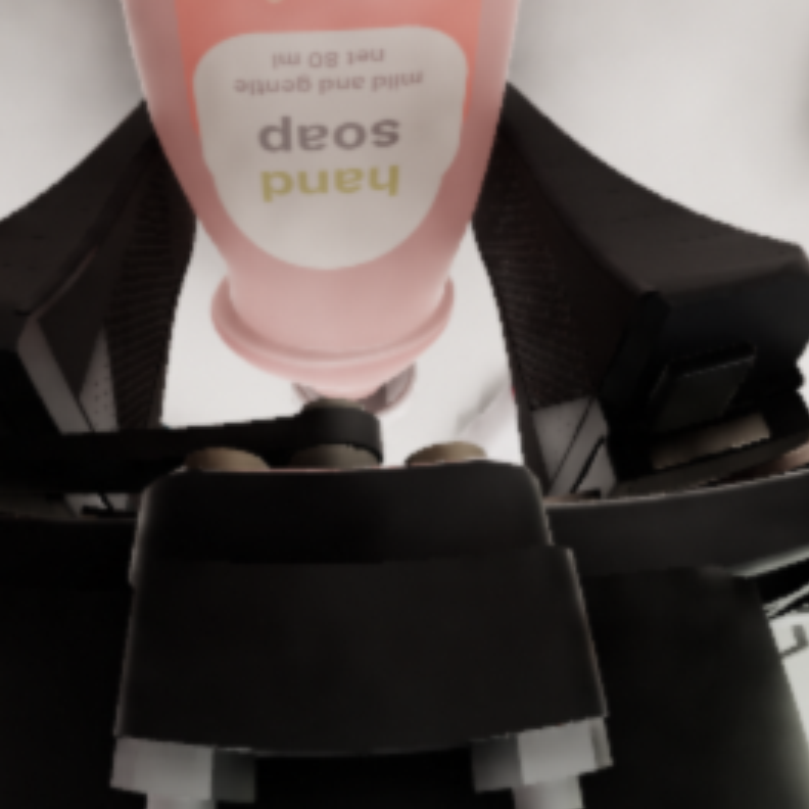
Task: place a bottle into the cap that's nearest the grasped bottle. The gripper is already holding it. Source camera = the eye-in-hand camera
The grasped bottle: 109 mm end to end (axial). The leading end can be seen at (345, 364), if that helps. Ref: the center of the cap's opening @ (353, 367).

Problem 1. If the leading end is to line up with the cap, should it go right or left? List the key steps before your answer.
Leading end at (345, 364), cap at (353, 367)
Gap along the axis ≈ 3.4 mm
Pushed straight in, it lands at (345, 372)
Its miss has a component of 7.4 px left
Scale that way ≈ 4.56 px/mm
Offset = 7.4 / 4.56 = 1.6 mm
So: right
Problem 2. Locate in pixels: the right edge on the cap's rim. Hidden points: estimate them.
(408, 367)
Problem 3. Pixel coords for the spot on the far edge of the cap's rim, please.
(353, 326)
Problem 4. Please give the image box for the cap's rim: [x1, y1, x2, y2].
[298, 326, 407, 412]
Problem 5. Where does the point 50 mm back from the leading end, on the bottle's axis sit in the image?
(347, 206)
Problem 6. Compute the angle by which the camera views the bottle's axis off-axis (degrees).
33°
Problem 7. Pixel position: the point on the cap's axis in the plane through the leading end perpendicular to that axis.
(353, 359)
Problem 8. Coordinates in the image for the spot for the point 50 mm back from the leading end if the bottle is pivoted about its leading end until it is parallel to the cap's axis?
(346, 203)
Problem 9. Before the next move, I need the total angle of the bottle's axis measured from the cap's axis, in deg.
1°
